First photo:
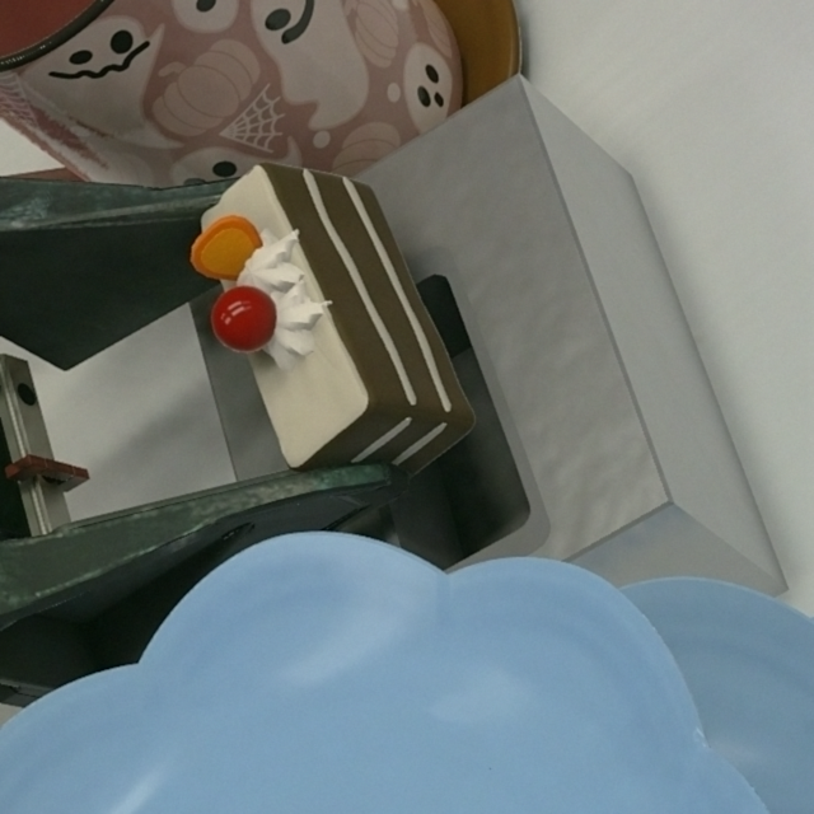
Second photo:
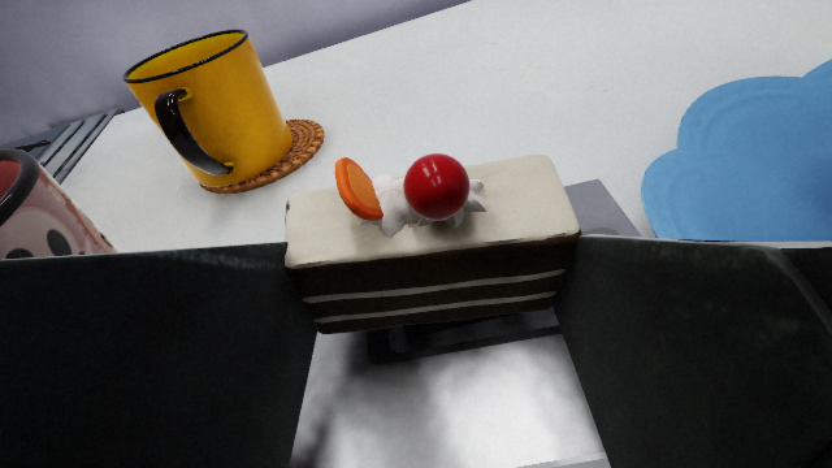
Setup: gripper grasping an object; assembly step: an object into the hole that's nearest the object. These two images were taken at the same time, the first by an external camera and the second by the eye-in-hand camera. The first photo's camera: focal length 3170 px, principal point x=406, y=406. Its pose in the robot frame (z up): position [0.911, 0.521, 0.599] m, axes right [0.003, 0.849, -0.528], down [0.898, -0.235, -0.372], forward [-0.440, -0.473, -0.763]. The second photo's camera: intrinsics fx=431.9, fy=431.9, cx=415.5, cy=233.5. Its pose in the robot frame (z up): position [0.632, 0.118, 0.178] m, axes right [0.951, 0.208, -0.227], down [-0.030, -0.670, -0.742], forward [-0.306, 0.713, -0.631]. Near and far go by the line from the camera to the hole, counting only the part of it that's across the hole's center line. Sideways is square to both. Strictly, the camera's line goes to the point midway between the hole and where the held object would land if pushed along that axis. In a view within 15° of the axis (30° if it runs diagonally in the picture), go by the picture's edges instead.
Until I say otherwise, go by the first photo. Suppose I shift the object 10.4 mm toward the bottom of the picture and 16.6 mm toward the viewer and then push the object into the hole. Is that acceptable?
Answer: Not yet. Tilt the object's back end 17 degrees toward the top of the picture, pivoting on its leading end. Then make that move, and push it straight in.
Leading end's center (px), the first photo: x=389, y=333
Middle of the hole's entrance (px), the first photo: x=431, y=423
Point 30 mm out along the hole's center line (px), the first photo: x=355, y=370
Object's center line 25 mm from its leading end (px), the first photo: x=309, y=317
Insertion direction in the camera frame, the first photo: [0.53, 0.37, 0.76]
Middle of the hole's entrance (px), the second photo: x=500, y=294
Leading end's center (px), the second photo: x=429, y=285
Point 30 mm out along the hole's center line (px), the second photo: x=487, y=217
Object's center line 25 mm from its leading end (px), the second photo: x=426, y=234
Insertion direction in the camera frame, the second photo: [0.23, 0.74, 0.63]
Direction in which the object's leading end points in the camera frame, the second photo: [0.05, 0.59, 0.80]
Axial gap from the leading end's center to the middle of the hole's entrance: 9.2 mm
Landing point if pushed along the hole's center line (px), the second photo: x=435, y=305
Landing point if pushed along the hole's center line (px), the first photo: x=411, y=350
